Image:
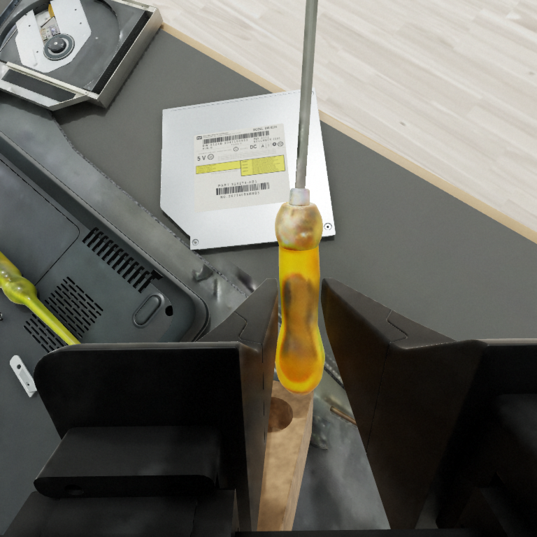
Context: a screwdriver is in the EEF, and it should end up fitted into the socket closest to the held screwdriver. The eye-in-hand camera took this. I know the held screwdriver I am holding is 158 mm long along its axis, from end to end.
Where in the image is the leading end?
(299, 385)
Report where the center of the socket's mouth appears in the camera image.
(269, 412)
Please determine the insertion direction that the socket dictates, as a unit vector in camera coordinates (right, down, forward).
[0.00, 0.96, 0.28]
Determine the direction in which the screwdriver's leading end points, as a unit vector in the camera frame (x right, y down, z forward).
[0.03, 0.93, 0.38]
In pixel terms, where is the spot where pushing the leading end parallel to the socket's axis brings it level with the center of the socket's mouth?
(297, 421)
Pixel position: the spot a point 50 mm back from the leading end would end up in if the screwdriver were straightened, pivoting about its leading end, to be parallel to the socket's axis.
(303, 280)
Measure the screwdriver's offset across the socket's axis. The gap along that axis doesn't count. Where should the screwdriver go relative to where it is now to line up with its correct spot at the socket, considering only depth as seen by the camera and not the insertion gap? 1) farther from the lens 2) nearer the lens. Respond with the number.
1
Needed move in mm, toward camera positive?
-4.5 mm
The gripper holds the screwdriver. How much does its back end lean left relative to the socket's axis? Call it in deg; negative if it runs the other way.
+1
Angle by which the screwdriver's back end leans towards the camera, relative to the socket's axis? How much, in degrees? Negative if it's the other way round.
+6
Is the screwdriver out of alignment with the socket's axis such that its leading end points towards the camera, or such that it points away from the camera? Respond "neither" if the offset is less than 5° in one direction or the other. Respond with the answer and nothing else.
away
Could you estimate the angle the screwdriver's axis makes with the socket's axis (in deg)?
6°
